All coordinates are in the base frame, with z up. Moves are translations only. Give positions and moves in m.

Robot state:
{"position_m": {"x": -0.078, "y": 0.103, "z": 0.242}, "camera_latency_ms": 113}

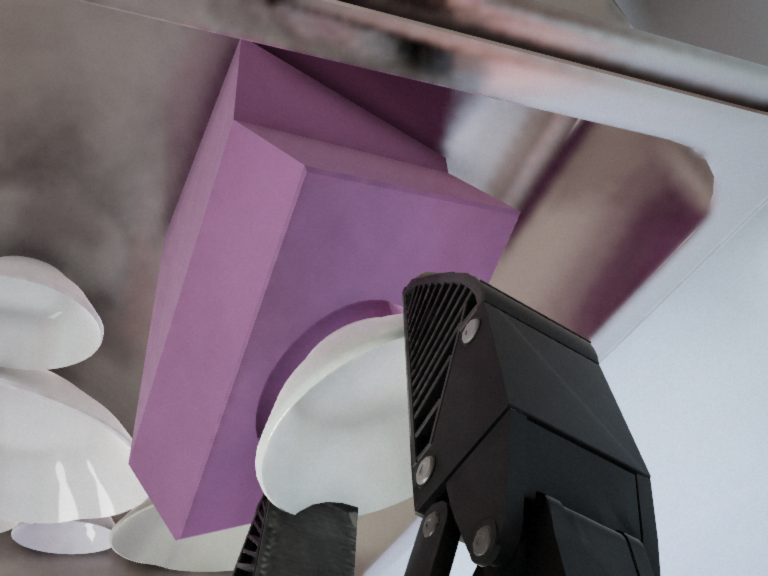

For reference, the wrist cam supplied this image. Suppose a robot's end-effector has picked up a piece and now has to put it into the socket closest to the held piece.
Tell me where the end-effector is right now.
{"x": -0.078, "y": 0.103, "z": 0.242}
